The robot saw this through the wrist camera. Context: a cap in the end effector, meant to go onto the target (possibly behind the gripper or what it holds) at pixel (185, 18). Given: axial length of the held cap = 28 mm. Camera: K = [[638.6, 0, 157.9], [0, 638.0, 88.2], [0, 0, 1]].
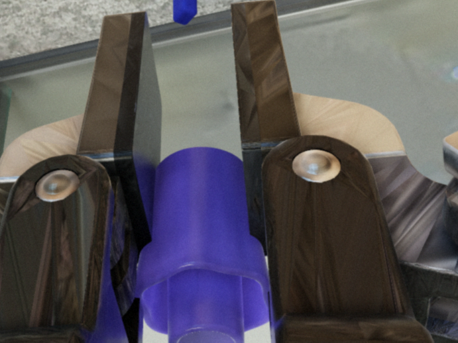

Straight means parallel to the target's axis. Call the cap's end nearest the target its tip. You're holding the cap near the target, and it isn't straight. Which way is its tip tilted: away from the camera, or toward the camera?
away
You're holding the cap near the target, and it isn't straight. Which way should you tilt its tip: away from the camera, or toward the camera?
toward
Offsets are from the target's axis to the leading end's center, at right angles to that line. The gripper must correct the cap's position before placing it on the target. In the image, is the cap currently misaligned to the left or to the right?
To the right
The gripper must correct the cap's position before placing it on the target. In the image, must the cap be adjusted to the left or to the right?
To the left
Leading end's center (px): x=201, y=179
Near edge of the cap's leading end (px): x=201, y=145
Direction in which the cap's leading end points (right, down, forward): [0.03, -0.65, 0.76]
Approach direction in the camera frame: [0.01, -0.86, 0.51]
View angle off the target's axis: 53°
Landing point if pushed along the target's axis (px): x=197, y=18
